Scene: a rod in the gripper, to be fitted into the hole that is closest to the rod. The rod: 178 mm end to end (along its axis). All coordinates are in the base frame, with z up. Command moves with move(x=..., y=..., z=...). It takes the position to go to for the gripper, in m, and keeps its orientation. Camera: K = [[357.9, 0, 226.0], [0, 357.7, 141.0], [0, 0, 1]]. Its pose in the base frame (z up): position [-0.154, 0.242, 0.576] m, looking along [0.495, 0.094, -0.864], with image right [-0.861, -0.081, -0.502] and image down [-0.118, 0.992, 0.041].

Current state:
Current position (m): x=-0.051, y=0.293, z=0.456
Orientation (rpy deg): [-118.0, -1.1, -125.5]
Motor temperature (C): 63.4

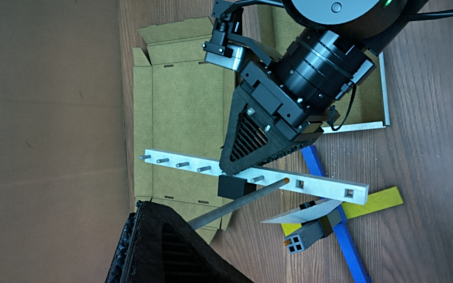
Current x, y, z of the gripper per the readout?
x=-0.051, y=0.293, z=0.456

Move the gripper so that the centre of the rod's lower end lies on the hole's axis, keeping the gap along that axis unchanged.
move(x=-0.056, y=0.298, z=0.456)

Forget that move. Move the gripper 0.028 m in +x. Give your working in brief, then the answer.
Now at x=-0.051, y=0.293, z=0.456
Move by x=0.028, y=0.000, z=0.000
x: -0.051 + 0.028 = -0.023
y: 0.293 + 0.000 = 0.293
z: 0.456 + 0.000 = 0.456
So: move(x=-0.023, y=0.293, z=0.456)
